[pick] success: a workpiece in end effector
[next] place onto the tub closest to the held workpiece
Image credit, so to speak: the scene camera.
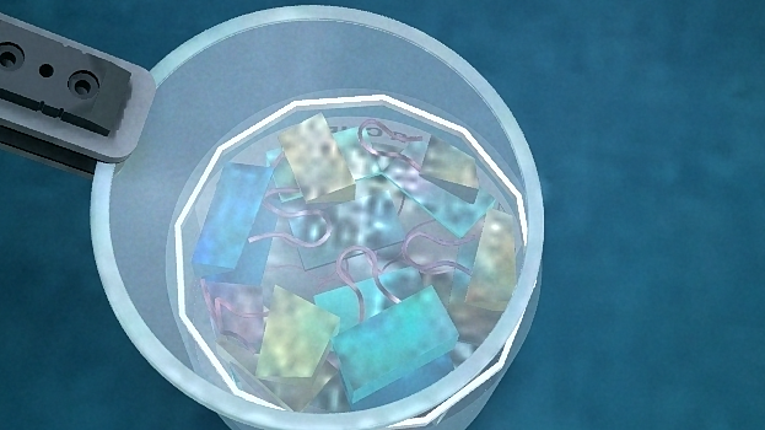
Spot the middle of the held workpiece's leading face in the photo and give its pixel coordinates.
(322, 211)
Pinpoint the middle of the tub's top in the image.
(355, 255)
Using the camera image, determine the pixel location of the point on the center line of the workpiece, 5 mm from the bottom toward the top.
(324, 204)
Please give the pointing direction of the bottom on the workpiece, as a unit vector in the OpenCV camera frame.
[-0.18, 0.37, 0.91]
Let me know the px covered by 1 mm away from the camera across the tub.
3.6
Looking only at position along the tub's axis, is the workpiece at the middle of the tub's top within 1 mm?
no
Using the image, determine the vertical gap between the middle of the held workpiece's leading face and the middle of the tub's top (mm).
38.6
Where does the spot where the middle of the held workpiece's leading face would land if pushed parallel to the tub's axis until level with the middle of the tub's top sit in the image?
(320, 269)
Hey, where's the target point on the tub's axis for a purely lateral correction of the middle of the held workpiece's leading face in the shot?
(361, 196)
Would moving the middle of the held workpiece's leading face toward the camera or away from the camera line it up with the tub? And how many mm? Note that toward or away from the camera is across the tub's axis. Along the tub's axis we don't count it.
4.5 mm away
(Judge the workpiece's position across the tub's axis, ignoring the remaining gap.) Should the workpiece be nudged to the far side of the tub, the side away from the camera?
Yes
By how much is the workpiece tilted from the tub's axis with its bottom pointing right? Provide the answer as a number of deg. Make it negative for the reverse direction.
-4
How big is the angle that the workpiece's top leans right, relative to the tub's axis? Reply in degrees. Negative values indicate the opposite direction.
+4
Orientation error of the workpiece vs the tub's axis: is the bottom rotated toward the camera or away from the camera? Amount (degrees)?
3° away
